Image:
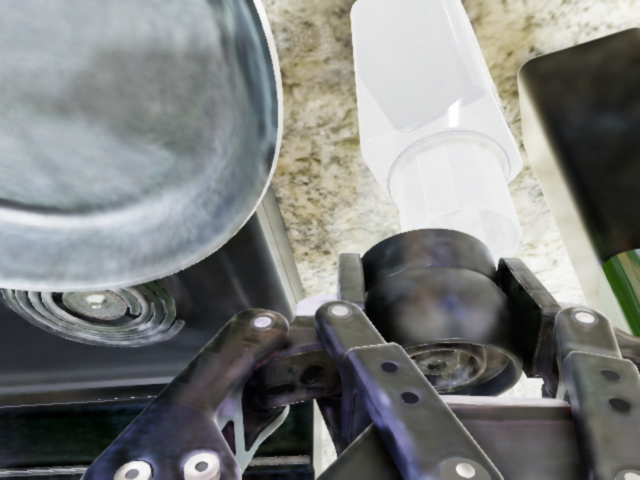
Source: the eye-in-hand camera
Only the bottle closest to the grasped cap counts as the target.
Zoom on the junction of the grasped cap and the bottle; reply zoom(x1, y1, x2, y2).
zoom(250, 80, 640, 470)
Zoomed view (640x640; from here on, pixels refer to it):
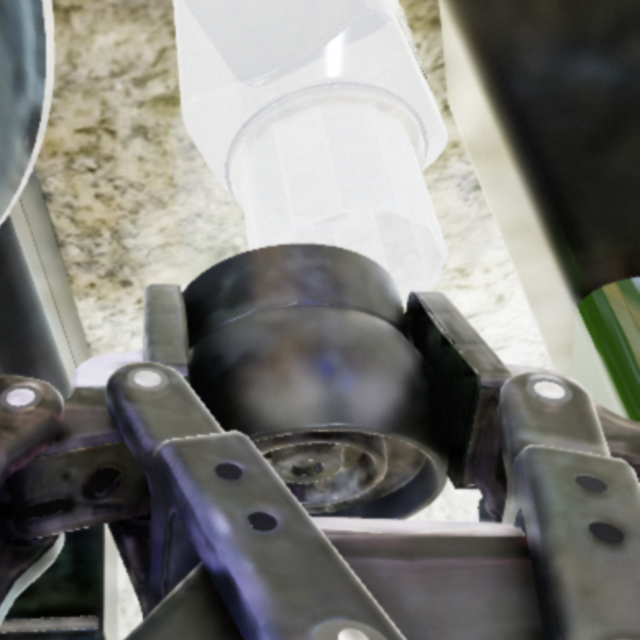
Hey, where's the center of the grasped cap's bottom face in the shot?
[284, 316]
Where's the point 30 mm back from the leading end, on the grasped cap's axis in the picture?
[303, 445]
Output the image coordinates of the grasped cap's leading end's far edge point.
[298, 375]
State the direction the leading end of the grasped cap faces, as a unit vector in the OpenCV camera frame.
[0.01, -0.76, 0.65]
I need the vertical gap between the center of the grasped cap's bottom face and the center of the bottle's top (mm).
12 mm
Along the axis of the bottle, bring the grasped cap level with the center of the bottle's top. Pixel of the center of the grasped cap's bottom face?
[277, 273]
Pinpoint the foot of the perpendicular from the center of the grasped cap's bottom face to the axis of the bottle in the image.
[358, 314]
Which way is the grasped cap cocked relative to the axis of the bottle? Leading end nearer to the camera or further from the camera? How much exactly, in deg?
Further, 1.0°
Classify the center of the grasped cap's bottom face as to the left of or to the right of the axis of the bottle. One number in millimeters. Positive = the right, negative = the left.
-15
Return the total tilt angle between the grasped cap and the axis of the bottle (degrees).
1.0°
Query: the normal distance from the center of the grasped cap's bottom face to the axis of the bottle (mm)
15 mm
